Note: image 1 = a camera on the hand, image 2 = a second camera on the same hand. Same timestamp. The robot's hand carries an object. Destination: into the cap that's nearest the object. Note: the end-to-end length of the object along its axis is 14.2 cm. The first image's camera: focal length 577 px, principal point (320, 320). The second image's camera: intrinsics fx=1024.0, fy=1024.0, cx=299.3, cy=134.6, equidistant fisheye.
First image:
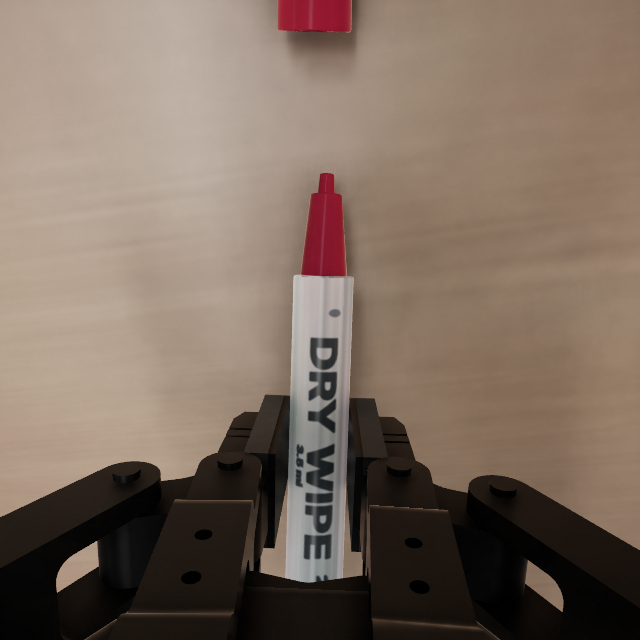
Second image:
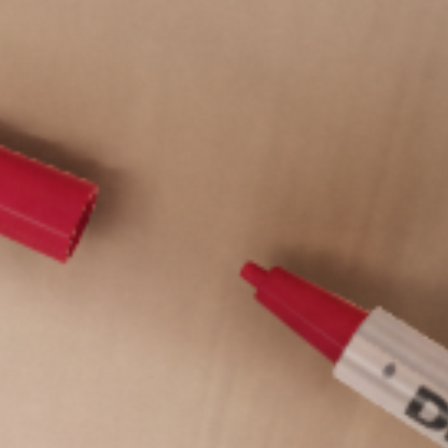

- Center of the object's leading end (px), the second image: (244, 268)
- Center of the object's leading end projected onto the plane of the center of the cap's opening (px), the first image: (330, 31)
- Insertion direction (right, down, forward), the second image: [-0.92, -0.38, -0.05]
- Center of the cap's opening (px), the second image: (82, 224)
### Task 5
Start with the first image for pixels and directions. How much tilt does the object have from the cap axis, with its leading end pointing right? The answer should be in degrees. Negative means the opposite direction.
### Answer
+1
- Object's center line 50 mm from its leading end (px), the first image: (320, 369)
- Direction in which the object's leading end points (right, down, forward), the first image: [0.03, -1.00, -0.09]
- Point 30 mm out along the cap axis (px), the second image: (226, 284)
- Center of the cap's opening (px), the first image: (314, 31)
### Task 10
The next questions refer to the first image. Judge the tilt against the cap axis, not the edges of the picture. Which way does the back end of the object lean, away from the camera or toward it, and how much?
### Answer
Toward the camera, 21 degrees.
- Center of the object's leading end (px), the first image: (326, 174)
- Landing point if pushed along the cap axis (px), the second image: (90, 204)
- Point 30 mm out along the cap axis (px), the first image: (312, 167)
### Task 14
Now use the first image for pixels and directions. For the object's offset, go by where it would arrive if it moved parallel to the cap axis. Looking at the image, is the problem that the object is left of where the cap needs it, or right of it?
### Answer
It's right of it.
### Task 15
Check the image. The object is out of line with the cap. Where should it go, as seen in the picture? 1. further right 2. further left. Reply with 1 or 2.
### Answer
2
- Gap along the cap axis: 32.1 mm
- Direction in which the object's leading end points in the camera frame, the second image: [-0.82, -0.50, 0.28]
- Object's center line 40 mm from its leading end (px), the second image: (420, 382)
